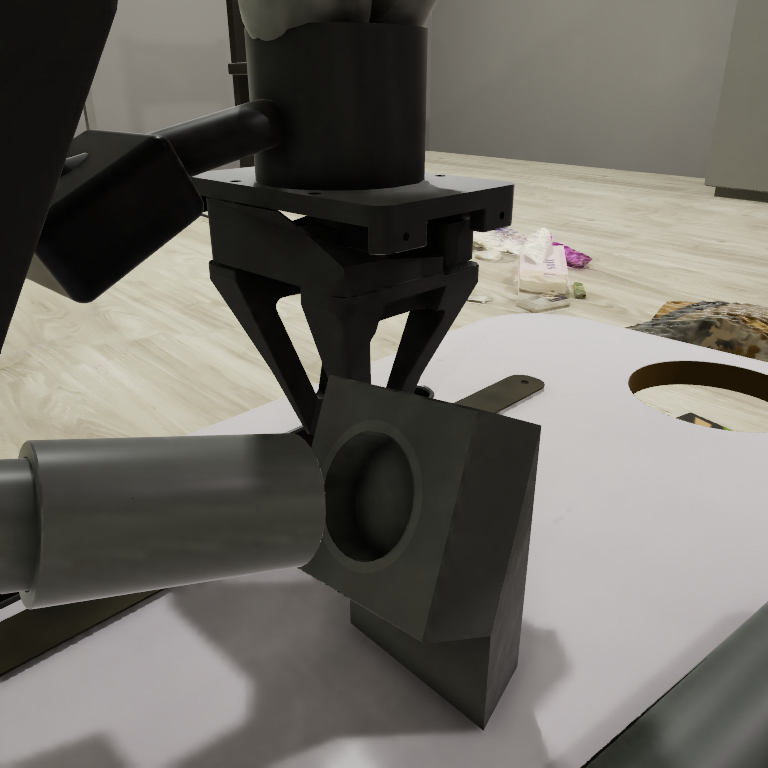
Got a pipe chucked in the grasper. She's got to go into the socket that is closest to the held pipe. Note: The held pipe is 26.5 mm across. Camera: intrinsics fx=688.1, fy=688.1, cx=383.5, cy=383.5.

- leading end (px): (292, 499)
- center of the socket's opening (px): (365, 494)
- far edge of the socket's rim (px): (323, 491)
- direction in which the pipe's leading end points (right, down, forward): [0.81, 0.02, 0.59]
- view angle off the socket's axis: 46°
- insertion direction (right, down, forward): [0.70, 0.18, 0.69]
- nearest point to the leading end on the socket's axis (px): (271, 485)
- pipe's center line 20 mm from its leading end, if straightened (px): (204, 491)

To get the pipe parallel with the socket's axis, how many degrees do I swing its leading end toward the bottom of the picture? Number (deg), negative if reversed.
9

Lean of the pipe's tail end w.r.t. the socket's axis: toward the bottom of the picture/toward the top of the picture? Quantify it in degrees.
9° down

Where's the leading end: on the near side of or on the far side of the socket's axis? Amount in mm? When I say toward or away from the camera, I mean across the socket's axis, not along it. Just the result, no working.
7.4 mm to the near side

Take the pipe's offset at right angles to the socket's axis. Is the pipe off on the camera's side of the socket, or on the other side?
the camera's side

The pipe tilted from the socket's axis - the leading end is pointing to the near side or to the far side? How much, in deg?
9° to the near side

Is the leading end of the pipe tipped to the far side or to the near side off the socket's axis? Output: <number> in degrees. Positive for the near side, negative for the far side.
9
